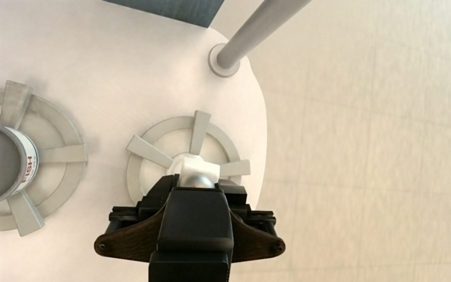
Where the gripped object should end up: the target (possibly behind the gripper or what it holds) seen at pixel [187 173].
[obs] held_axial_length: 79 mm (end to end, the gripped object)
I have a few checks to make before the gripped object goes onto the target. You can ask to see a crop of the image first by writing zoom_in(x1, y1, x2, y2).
zoom_in(150, 120, 250, 220)
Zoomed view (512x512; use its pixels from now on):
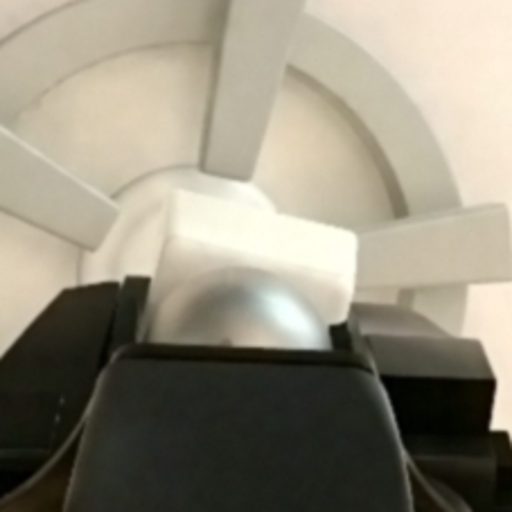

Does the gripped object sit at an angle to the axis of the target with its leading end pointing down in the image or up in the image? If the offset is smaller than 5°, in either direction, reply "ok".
ok

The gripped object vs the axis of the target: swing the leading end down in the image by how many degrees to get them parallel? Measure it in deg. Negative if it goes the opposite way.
-1

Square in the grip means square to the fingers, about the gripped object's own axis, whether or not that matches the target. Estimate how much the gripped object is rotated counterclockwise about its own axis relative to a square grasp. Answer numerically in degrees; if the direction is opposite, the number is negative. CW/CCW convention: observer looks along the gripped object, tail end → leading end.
-11

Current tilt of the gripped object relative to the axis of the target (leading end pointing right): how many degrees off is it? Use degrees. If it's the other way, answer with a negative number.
12

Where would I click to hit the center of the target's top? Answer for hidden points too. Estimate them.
(193, 276)

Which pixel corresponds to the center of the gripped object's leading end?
(240, 305)

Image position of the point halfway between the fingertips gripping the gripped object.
(232, 342)

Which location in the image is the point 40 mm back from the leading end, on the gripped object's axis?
(238, 334)

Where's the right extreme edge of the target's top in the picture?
(271, 274)

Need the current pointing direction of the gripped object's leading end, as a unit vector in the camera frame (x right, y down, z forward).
[-0.10, 0.04, 0.99]

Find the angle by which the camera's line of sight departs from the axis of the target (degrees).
12°

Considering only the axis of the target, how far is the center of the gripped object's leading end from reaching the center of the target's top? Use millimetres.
Unclear from nearly end-on: roughly 33 to 63 mm. A side view would settle it.

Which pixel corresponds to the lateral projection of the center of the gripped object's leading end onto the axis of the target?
(239, 304)

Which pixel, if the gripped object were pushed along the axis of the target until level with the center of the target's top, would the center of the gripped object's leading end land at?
(194, 277)

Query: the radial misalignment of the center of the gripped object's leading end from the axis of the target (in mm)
0.2 mm

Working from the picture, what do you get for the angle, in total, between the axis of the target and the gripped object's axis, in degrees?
12°
